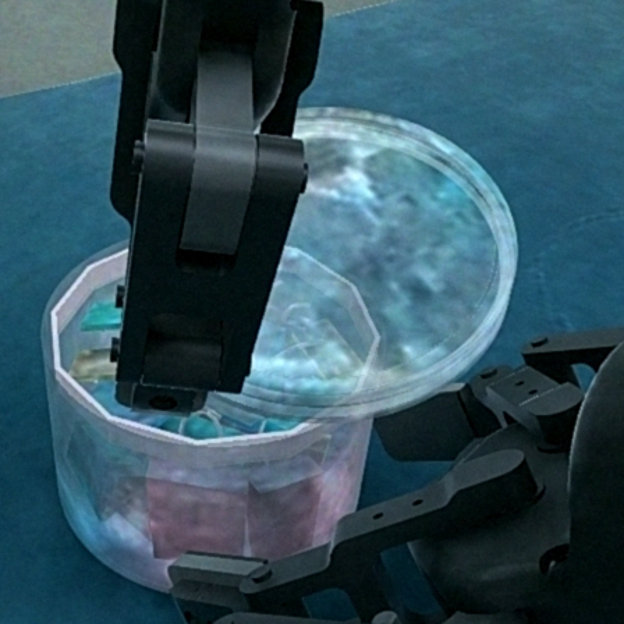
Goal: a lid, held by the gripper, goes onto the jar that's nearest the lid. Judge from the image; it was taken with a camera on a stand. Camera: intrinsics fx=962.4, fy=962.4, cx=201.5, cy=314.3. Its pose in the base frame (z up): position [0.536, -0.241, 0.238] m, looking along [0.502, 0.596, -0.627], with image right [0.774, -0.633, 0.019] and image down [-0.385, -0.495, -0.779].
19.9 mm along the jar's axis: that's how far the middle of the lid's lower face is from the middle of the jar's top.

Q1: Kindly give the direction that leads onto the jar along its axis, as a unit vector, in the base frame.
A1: [0.00, 0.00, -1.00]
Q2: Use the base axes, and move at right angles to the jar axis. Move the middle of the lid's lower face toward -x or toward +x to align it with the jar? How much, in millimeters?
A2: 23.4 mm -x
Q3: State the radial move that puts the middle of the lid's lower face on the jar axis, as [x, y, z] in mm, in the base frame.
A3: [-23.4, 15.7, 0.0]
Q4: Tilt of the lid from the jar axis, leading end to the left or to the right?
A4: Right
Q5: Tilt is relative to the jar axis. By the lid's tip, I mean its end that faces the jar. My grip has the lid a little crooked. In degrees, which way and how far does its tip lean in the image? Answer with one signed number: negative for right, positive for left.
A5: -5°
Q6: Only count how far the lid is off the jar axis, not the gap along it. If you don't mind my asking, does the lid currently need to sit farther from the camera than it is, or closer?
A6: closer
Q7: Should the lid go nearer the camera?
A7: Yes
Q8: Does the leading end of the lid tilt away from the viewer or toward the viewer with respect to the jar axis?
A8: Away
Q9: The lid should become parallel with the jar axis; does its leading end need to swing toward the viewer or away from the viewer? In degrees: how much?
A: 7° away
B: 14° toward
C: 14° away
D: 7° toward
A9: B
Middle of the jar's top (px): (214, 324)
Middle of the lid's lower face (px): (318, 264)
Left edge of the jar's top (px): (52, 312)
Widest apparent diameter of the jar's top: 326 px
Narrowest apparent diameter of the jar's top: 210 px
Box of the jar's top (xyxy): [51, 233, 377, 444]
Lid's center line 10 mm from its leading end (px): (318, 239)
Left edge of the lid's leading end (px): (136, 261)
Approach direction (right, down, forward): [-0.02, 0.78, 0.63]
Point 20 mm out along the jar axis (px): (216, 267)
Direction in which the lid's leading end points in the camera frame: [0.10, 0.61, 0.79]
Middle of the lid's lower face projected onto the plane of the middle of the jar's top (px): (311, 320)
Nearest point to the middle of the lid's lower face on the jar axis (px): (216, 268)
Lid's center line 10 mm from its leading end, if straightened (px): (321, 233)
